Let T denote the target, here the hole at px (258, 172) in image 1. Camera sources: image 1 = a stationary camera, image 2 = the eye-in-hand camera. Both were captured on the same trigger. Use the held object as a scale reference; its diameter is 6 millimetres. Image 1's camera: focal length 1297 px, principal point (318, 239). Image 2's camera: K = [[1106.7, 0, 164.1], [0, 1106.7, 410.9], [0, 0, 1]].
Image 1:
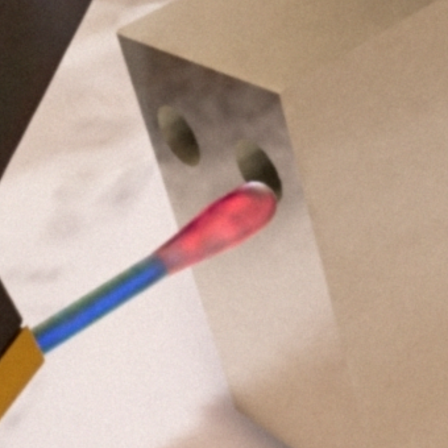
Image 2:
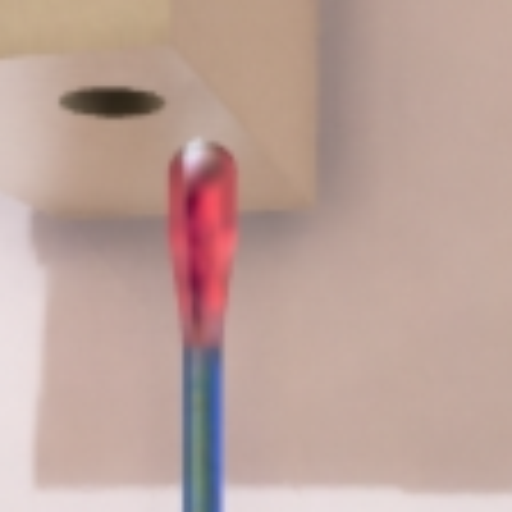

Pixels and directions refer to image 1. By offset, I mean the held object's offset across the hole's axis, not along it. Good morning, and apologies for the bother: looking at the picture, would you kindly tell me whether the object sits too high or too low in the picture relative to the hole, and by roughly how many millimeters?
Too low, by 3.3 mm
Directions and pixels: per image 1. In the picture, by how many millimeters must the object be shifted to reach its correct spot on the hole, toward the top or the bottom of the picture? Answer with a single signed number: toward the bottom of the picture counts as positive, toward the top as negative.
-3.3 mm
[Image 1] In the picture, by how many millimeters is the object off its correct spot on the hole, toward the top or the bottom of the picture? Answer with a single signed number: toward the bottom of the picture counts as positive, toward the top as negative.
+3.3 mm
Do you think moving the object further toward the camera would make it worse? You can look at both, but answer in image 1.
Yes
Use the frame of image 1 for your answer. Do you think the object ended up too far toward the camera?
Yes
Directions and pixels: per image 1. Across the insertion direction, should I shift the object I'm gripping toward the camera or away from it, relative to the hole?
I should shift it away from the camera.
